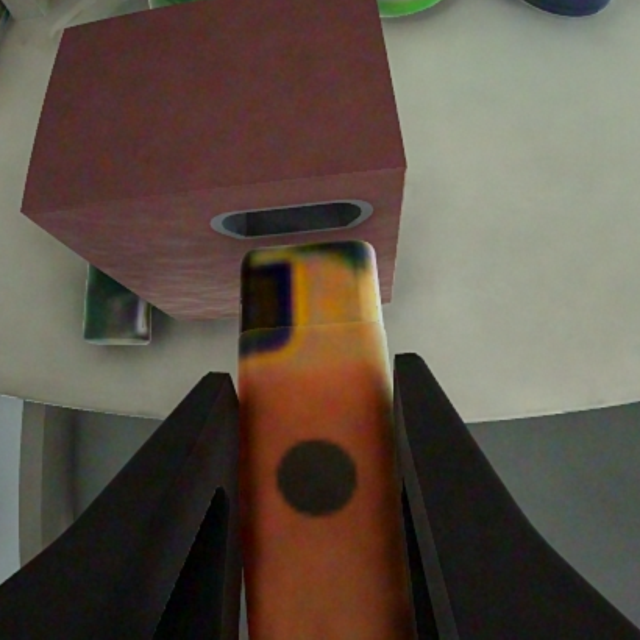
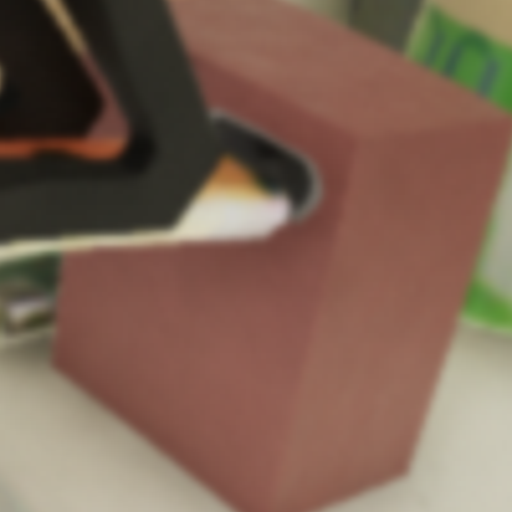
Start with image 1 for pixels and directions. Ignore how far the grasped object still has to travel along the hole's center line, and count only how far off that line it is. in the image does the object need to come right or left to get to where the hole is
left
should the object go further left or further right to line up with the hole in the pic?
further left
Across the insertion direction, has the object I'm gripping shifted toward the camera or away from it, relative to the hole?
It has shifted away from the camera.
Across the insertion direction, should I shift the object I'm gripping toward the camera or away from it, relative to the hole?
I should shift it toward the camera.
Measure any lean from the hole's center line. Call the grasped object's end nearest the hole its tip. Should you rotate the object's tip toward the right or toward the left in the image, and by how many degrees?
Toward the left, 2°
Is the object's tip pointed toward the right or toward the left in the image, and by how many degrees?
Toward the right, 2°
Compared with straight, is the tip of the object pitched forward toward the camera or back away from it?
The tip is pitched back away from the camera.
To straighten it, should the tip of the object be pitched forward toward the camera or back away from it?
The tip should be pitched forward toward the camera.
